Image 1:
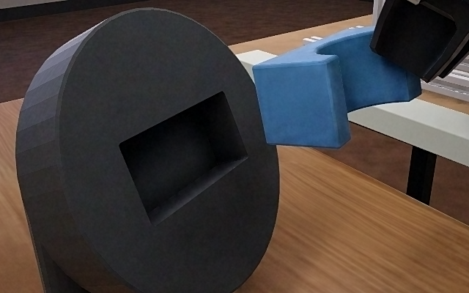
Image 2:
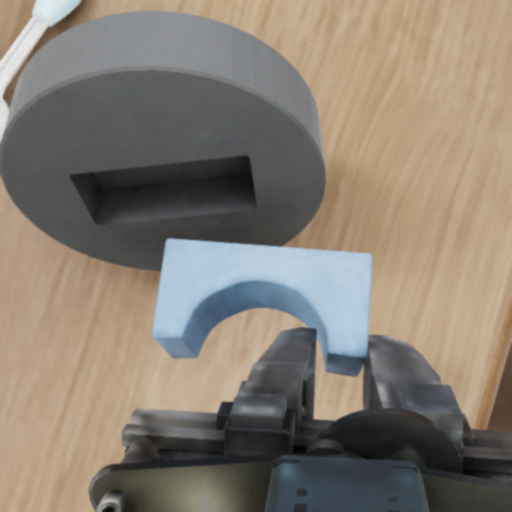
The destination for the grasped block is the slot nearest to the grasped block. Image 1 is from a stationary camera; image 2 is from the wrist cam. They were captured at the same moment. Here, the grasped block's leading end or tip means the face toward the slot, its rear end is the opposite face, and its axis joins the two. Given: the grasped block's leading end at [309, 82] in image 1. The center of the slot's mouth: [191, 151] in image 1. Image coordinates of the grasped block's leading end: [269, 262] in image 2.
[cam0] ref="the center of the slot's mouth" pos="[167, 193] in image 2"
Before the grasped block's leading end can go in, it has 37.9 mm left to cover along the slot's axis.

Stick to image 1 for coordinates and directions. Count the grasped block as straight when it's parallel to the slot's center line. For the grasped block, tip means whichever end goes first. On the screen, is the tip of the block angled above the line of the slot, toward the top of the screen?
Yes
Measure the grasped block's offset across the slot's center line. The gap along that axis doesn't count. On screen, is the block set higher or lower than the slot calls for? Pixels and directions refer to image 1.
higher
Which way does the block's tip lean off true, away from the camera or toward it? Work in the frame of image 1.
Away
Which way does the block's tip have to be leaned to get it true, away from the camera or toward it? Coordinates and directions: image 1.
Toward
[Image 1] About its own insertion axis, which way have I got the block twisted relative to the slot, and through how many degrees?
Clockwise, through 2 degrees.
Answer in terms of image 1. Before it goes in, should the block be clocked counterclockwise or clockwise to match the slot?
counterclockwise
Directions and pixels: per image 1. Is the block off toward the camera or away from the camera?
away from the camera
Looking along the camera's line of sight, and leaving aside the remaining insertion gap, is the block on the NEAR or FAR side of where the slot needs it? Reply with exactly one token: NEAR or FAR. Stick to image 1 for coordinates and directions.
FAR
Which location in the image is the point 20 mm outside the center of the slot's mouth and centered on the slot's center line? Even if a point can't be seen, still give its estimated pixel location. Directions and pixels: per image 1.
[230, 141]
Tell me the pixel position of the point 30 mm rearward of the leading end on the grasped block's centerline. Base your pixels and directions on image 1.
[376, 77]
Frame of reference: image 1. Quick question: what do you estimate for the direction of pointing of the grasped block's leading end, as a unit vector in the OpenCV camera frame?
[-0.70, -0.03, 0.72]
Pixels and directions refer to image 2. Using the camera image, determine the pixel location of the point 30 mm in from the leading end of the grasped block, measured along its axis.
[257, 355]
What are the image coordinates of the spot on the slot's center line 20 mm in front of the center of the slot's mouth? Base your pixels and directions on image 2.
[164, 238]
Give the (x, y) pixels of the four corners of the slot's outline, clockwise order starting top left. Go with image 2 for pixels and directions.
[65, 175], [248, 155], [260, 209], [97, 225]
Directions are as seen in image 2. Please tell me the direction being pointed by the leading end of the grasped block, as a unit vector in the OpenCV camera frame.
[0.13, -0.93, 0.36]
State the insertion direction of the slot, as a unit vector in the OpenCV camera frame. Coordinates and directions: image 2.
[-0.02, -0.85, 0.53]
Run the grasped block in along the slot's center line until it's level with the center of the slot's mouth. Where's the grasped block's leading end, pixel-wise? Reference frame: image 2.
[265, 170]
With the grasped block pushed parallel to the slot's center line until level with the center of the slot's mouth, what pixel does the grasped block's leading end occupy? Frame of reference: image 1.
[236, 105]
